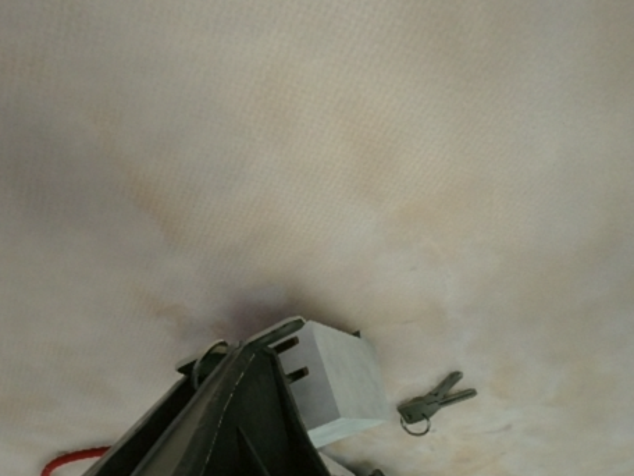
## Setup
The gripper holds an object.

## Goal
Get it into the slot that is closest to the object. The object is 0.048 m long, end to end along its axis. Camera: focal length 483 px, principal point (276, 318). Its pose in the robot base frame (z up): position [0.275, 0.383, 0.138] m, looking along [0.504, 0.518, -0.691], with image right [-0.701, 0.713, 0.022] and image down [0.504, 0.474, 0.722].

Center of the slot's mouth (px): (283, 381)
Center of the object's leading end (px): (288, 382)
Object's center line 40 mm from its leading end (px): (208, 356)
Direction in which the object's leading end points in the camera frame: [0.58, 0.28, 0.77]
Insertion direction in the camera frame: [0.55, 0.18, 0.81]
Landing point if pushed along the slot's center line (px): (290, 382)
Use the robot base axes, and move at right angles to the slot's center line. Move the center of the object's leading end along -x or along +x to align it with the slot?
+x
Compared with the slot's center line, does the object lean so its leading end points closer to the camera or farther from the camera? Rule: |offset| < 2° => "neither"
Closer
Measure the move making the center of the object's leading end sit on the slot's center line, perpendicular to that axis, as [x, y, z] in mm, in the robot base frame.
[2.5, -0.9, -1.4]
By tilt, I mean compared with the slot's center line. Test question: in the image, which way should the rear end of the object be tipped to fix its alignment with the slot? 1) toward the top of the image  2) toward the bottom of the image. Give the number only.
2
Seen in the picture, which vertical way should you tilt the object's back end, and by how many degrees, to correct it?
Down, 6°
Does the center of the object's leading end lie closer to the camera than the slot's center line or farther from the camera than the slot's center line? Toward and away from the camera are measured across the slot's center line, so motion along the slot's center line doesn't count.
Closer
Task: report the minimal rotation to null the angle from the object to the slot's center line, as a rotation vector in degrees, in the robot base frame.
[-6, 1, 0]
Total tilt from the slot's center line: 6°
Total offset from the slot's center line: 3 mm
